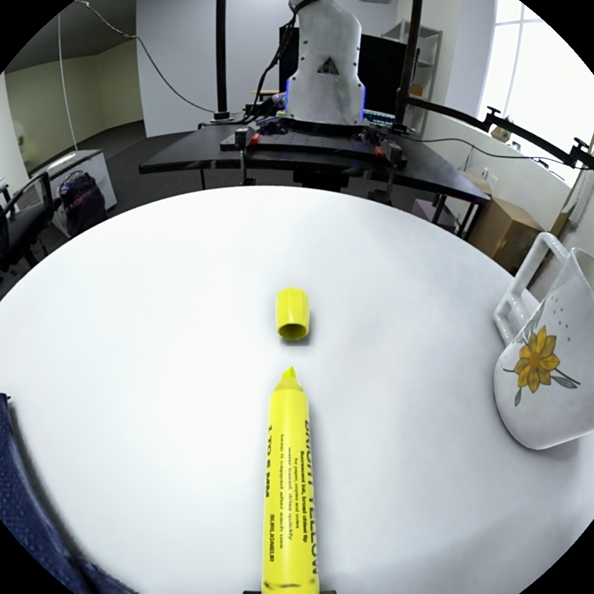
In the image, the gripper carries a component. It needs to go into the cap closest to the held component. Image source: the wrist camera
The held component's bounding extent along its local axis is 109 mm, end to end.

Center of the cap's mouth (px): [292, 331]
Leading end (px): [289, 367]
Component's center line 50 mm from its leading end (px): [290, 478]
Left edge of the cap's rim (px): [278, 331]
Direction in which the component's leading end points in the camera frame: [-0.02, -0.63, 0.78]
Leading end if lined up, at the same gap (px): [293, 371]
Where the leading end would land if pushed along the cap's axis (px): [289, 326]
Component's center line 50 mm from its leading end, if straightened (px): [291, 480]

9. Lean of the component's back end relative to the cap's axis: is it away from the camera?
No

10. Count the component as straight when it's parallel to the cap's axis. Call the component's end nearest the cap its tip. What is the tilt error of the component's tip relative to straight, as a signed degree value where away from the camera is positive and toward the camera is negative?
+9°

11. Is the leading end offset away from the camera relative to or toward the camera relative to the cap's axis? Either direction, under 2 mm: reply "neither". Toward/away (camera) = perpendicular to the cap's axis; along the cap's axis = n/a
Toward

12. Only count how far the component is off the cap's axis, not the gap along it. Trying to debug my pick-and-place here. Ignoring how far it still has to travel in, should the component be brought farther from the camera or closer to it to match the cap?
Farther
